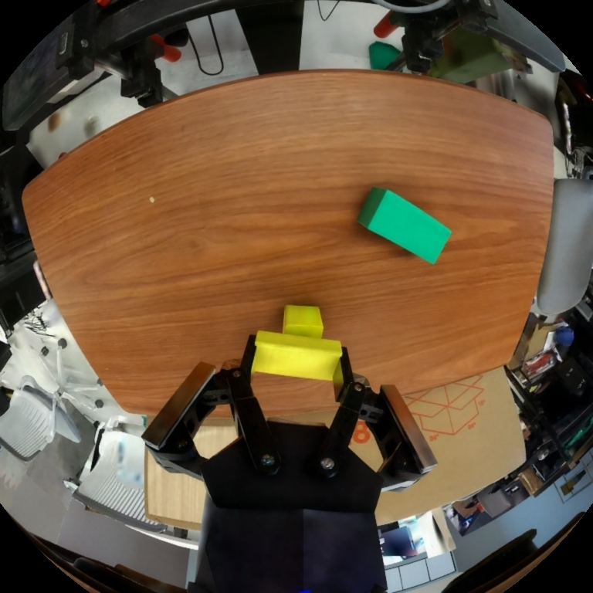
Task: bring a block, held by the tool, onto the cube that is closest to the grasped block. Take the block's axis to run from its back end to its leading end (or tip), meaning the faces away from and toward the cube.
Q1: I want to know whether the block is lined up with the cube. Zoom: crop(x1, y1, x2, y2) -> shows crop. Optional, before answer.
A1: crop(220, 280, 340, 400)
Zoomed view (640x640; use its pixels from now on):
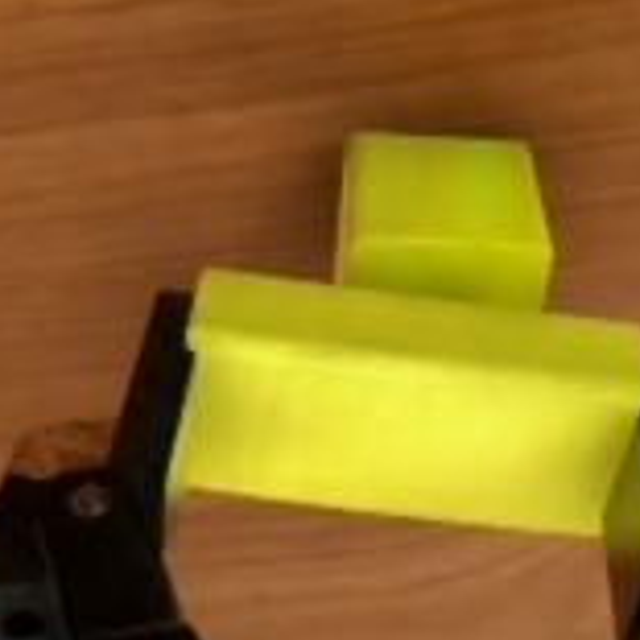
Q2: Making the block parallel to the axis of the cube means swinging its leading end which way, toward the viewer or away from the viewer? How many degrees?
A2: Away, 0.7°
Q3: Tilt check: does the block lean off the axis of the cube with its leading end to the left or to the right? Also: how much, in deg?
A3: Right, 3.7°
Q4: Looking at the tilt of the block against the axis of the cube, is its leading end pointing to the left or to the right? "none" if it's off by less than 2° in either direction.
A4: Right
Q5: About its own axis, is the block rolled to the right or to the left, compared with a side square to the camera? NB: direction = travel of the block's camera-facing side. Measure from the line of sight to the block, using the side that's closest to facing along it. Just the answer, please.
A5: Right
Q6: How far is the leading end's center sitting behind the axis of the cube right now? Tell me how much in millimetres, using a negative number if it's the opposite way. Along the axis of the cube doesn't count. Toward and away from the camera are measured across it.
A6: 2.3
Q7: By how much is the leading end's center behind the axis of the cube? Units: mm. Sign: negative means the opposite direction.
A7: 2.3
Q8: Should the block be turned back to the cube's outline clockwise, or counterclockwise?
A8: counterclockwise
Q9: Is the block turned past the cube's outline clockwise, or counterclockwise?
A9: clockwise
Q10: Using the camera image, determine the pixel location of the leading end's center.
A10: (409, 373)
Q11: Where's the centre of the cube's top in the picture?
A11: (440, 326)
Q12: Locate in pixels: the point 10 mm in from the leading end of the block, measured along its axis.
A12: (407, 421)
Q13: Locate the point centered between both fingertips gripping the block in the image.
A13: (410, 355)
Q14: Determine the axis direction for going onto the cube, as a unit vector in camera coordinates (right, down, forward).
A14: [-0.03, -0.47, 0.88]
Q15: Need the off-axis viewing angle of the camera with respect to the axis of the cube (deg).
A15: 38.3°
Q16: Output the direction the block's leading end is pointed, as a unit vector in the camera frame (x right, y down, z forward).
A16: [0.03, -0.48, 0.88]
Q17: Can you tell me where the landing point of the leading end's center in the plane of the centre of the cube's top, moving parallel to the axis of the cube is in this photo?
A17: (408, 340)
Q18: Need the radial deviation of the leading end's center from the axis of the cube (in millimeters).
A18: 5.4 mm
